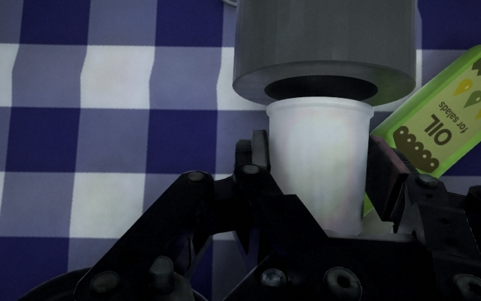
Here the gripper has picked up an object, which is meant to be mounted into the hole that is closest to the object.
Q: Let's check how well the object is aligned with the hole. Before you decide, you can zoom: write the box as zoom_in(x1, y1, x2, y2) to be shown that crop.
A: zoom_in(230, 10, 450, 230)
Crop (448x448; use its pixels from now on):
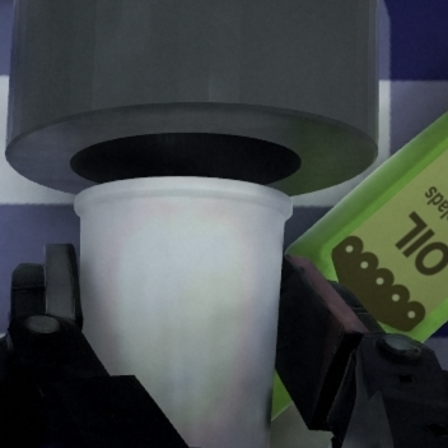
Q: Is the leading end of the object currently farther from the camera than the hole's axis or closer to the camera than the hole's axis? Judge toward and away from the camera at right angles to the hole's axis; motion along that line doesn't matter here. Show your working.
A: Leading end at [180, 203], hole at [181, 167]
Gap along the axis ≈ 5.8 mm
Pushed straight in, it lands at [181, 177]
Its miss has a component of 9.7 px farther from the camera
Scale that way ≈ 1.22 px/mm
Offset = 9.7 / 1.22 = 8.0 mm
Answer: Farther
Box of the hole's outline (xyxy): [69, 132, 301, 193]
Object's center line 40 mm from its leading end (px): [173, 389]
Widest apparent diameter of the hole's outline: 232 px
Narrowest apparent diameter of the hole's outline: 61 px
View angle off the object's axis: 77°
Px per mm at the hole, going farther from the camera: 1.3
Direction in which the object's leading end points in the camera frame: [0.06, -0.99, 0.11]
